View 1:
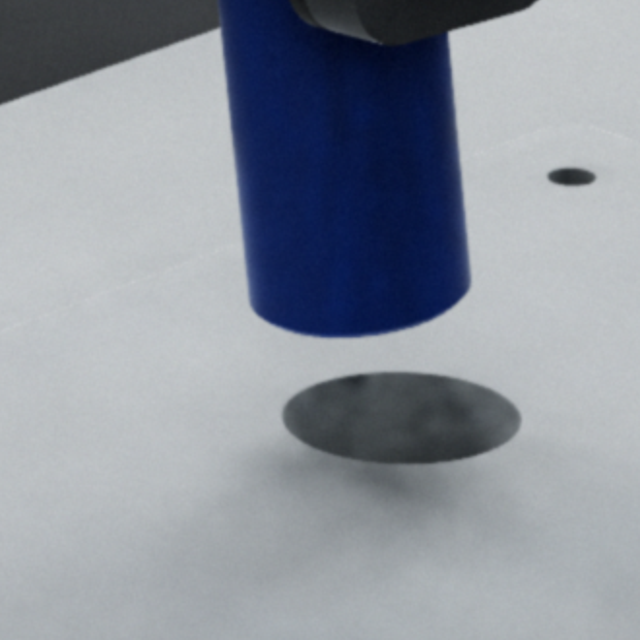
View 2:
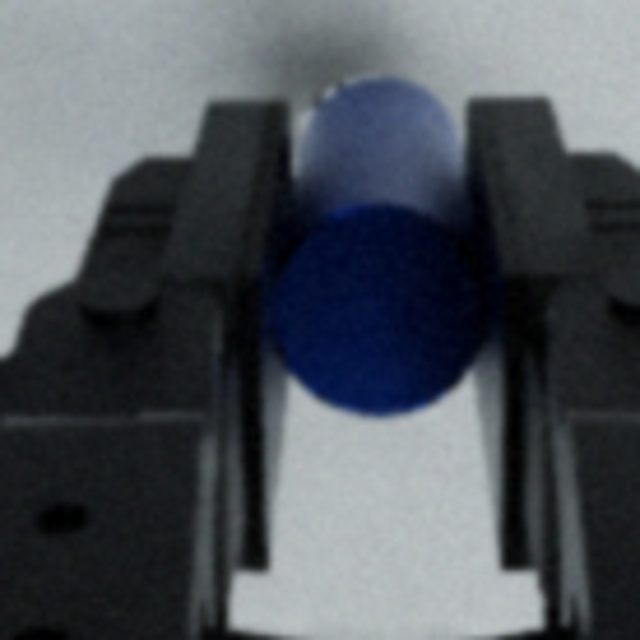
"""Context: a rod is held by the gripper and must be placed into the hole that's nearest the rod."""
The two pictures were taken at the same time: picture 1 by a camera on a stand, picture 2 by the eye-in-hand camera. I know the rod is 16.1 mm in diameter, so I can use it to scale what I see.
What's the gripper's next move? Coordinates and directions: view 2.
Swing the rod's back end 2° left and 6° away from the camera, pivoting on its leading end. Move the rod 3.6 mm away from the camera. Then slide it straight in.
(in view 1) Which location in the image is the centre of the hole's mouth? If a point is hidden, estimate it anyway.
[401, 416]
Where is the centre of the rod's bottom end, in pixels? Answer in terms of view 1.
[360, 295]
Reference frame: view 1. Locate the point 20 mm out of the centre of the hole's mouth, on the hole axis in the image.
[407, 159]
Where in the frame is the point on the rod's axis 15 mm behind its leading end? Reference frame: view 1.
[341, 103]
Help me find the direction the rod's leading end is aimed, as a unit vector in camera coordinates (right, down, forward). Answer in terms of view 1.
[0.09, 0.91, 0.42]
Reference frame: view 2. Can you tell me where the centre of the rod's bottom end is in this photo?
[381, 155]
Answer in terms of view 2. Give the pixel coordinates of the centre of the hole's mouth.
[377, 155]
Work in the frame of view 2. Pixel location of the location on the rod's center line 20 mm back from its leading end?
[380, 208]
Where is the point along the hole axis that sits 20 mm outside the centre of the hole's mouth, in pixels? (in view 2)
[362, 224]
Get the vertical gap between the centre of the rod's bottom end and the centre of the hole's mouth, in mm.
10.1
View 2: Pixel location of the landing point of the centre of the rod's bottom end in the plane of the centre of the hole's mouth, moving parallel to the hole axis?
[388, 124]
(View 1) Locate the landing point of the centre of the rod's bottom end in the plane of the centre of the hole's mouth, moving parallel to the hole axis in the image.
[358, 424]
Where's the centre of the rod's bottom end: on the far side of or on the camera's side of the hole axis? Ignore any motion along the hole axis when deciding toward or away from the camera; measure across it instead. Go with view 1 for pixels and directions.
camera's side
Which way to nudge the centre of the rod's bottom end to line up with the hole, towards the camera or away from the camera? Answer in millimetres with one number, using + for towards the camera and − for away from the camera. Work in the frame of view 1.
-1.8
